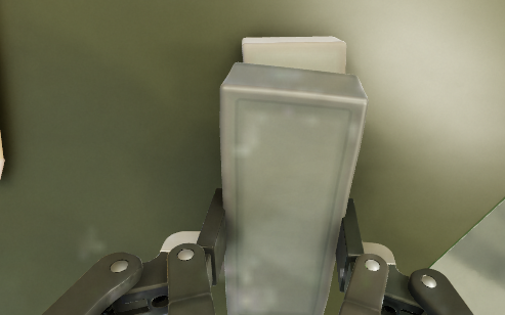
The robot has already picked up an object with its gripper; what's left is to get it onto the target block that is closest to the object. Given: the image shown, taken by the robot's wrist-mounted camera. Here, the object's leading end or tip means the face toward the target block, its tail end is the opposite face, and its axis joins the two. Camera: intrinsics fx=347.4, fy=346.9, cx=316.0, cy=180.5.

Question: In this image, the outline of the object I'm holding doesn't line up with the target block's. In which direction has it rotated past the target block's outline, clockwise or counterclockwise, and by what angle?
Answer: Clockwise, 6°.

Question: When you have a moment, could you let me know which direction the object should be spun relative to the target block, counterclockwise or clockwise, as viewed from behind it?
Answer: Counterclockwise

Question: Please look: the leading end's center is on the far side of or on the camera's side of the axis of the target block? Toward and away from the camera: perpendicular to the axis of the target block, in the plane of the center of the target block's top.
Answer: Far side

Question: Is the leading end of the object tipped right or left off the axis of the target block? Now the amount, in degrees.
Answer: Right, 9 deg

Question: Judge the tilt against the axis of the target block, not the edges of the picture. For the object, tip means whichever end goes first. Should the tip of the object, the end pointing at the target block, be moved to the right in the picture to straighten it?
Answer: No

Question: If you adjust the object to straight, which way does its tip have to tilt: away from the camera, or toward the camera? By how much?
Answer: Away from the camera, 5 degrees

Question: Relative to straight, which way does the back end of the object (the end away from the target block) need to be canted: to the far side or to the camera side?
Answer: Camera side
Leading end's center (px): x=285, y=193
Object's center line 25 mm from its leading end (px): x=283, y=227
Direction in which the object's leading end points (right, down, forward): [-0.04, -0.56, 0.83]
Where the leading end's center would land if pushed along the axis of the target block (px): x=282, y=176
